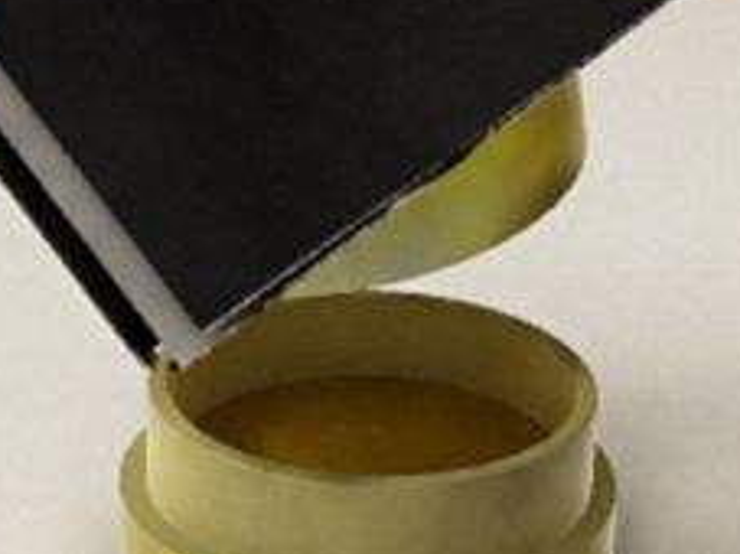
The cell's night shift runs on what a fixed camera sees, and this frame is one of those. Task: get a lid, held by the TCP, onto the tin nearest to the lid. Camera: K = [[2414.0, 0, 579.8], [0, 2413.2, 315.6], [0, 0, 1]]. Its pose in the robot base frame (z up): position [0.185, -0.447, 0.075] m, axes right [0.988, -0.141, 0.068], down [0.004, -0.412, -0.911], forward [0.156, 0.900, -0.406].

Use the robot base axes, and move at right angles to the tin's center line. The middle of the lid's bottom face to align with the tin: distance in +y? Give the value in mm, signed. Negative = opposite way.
-7.0
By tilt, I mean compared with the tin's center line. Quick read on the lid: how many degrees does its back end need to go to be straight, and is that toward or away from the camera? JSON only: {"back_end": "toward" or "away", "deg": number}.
{"back_end": "away", "deg": 7}
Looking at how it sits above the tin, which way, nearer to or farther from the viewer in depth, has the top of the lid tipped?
Toward the viewer
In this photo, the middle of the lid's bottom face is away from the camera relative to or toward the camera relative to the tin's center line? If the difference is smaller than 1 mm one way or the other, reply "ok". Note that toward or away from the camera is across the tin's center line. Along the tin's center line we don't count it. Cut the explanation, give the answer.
Away
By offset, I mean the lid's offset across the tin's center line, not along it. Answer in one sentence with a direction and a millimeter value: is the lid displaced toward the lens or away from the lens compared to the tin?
It is displaced 6.9 mm away from the lens.
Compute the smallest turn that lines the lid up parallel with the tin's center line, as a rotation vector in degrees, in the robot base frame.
[-6, 11, 0]
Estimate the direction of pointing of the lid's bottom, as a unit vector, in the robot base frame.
[0.19, 0.11, -0.98]
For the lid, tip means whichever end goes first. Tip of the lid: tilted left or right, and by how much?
Right by 10°
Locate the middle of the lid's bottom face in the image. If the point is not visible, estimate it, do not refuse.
(340, 166)
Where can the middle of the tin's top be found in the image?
(374, 378)
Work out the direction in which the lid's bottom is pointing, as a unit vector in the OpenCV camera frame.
[0.11, 0.84, 0.53]
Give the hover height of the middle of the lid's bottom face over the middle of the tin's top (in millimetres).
10.8
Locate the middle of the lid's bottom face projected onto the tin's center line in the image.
(380, 210)
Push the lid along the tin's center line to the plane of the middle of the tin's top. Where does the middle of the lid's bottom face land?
(335, 329)
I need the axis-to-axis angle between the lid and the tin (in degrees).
13
